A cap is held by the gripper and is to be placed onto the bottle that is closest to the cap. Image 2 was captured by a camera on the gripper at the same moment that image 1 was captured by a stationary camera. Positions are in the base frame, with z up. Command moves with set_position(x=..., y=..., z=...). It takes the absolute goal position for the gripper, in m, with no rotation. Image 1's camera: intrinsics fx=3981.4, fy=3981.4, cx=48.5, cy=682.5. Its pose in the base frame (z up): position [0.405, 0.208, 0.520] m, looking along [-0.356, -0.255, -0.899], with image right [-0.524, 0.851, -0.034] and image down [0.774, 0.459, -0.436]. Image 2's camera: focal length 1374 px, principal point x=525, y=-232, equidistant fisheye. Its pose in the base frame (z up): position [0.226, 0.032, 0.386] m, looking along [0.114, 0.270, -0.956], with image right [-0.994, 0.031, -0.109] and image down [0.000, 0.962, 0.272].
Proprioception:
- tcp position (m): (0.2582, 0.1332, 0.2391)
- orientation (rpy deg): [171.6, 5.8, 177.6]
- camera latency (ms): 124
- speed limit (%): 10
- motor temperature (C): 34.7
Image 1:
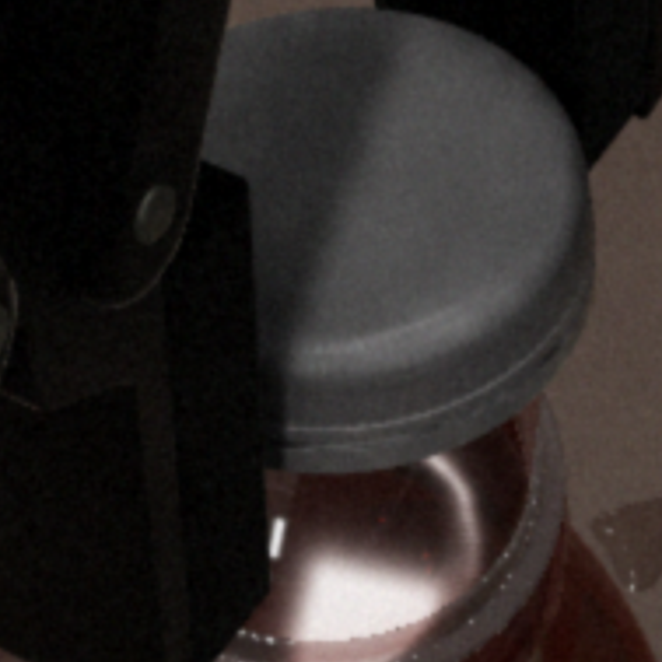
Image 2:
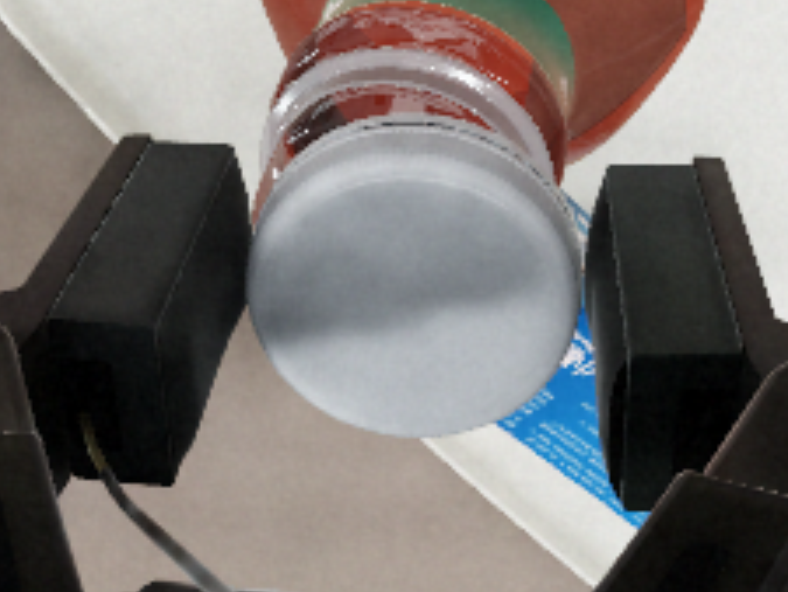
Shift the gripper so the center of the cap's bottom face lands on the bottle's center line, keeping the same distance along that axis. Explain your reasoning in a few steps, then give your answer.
Now at (0.2582, 0.1332, 0.2391)
Move by (0.0056, 0.0017, 0.0000)
x: 0.2582 + 0.0056 = 0.2638
y: 0.1332 + 0.0017 = 0.1349
z: 0.2391 + 0.0000 = 0.2391
So: set_position(x=0.2638, y=0.1349, z=0.2391)

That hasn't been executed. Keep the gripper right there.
set_position(x=0.2582, y=0.1332, z=0.2391)

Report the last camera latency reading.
124 ms
